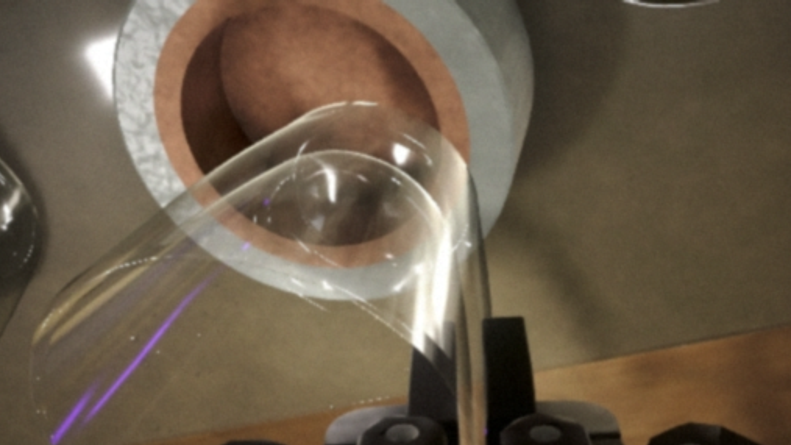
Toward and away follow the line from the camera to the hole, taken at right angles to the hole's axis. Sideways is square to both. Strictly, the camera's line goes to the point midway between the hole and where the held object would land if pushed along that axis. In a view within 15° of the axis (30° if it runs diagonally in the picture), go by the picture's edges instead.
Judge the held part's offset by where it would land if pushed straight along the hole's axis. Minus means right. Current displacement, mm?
-19 mm
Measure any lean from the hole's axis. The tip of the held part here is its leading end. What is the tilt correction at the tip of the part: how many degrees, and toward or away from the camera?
1.8° away from the camera
